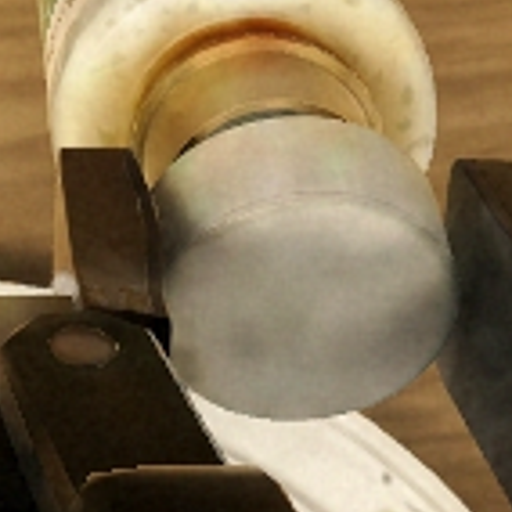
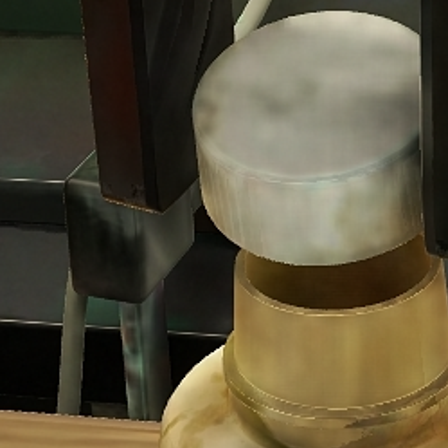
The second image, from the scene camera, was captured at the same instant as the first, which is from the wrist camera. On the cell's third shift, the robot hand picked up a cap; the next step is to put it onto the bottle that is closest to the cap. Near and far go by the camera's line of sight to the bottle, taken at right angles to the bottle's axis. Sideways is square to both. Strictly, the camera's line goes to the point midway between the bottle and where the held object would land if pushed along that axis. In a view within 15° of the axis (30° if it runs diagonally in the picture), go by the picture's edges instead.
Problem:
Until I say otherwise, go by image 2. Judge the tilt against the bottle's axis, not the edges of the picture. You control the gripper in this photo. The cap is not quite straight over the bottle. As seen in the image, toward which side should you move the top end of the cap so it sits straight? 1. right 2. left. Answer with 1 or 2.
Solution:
1
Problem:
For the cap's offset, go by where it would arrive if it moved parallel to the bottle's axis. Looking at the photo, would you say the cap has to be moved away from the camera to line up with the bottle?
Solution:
No
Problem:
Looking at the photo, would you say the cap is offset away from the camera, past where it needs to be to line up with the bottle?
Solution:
Yes
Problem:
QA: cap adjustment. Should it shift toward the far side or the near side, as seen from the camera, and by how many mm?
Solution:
Near side, 1.8 mm
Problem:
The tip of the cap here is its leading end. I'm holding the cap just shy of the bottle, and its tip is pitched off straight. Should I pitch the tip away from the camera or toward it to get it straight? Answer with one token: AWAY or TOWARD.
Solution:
TOWARD
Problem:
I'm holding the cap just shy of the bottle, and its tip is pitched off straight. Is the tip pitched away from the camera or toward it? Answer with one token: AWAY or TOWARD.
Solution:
AWAY
